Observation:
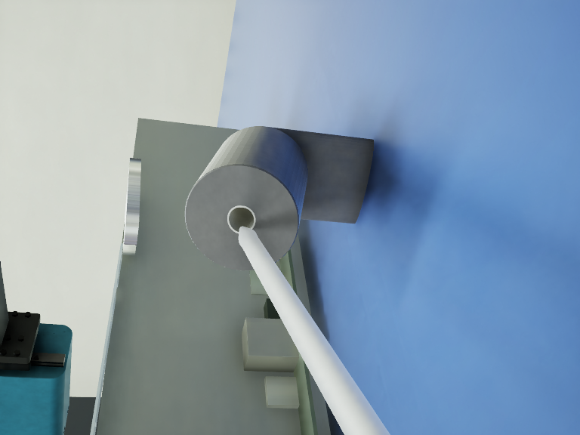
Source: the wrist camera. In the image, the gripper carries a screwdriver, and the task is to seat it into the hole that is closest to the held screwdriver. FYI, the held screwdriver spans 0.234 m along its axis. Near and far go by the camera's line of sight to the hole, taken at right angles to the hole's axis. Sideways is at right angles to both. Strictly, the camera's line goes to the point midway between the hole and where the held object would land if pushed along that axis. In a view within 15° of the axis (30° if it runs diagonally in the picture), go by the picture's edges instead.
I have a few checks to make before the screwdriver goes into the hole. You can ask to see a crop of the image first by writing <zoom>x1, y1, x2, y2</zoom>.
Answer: <zoom>190, 180, 290, 280</zoom>
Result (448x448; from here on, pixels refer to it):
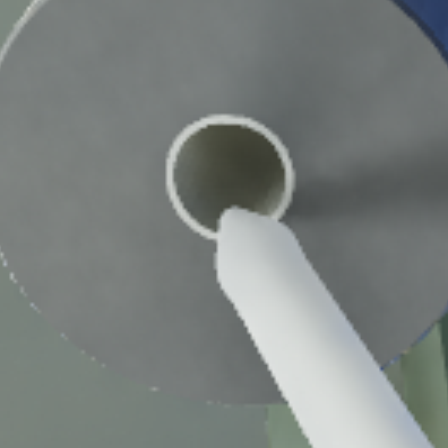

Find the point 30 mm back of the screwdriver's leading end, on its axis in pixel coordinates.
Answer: (306, 357)

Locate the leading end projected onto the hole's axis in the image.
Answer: (223, 192)

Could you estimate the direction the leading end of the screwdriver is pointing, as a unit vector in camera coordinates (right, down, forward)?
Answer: [-0.22, -0.25, 0.94]

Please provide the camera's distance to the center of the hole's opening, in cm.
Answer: 19.2 cm

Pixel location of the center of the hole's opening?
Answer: (229, 179)

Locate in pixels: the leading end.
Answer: (234, 221)

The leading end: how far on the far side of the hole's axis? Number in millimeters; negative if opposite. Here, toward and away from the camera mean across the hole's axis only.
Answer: +2

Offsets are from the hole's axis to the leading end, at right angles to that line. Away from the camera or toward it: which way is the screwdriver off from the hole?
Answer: away

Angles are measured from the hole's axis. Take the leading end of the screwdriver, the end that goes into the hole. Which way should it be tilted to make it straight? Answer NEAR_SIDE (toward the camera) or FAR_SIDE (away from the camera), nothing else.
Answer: NEAR_SIDE

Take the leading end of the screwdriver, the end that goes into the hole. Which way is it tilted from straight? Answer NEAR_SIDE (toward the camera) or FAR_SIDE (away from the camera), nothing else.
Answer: FAR_SIDE

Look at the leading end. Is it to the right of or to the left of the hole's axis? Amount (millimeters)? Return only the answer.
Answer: Right, 1 mm

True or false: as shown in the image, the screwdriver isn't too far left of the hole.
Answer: True

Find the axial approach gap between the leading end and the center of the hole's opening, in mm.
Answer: 2 mm

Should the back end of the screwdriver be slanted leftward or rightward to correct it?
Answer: It should be slanted leftward.

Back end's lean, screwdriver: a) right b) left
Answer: a
